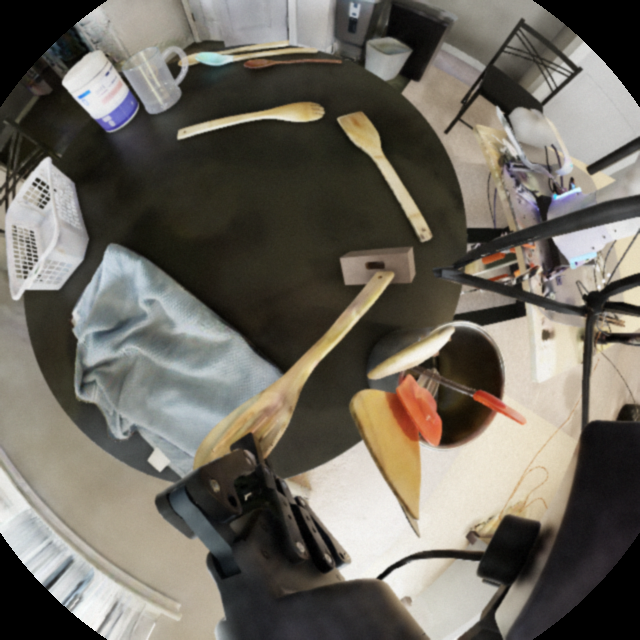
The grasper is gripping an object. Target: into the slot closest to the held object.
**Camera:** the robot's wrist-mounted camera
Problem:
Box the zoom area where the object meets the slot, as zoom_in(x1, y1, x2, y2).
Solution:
zoom_in(330, 230, 430, 330)
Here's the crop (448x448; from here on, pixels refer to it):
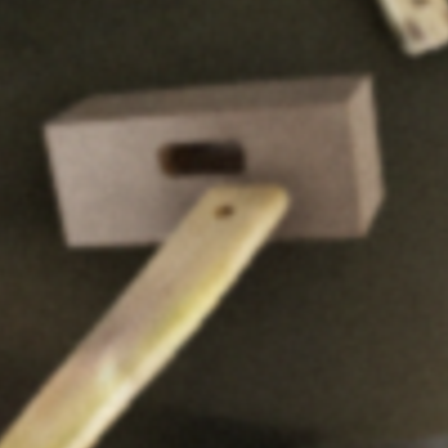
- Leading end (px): (252, 194)
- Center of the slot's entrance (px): (201, 159)
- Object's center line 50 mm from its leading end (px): (174, 284)
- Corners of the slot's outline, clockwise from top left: (155, 145), (243, 139), (248, 173), (160, 178)
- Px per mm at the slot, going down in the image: 3.3
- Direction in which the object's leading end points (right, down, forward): [0.57, -0.58, 0.58]
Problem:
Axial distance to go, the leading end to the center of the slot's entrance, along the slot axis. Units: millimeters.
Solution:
Hard to tell at this size: about 0 to 11 mm. A closer look would settle it.
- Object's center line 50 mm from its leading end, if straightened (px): (200, 254)
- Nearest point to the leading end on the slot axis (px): (197, 163)
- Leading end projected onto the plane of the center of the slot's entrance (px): (256, 190)
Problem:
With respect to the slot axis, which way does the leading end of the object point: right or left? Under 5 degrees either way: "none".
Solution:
Right
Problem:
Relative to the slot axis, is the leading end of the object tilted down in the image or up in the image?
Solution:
Up
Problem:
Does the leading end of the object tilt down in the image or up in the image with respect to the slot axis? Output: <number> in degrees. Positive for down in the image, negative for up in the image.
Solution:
-12
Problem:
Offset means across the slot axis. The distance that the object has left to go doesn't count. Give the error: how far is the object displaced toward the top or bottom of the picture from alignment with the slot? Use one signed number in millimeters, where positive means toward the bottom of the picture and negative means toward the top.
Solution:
+6 mm
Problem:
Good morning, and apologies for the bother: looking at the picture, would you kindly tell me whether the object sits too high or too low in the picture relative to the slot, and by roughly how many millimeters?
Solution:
Too low, by 6 mm
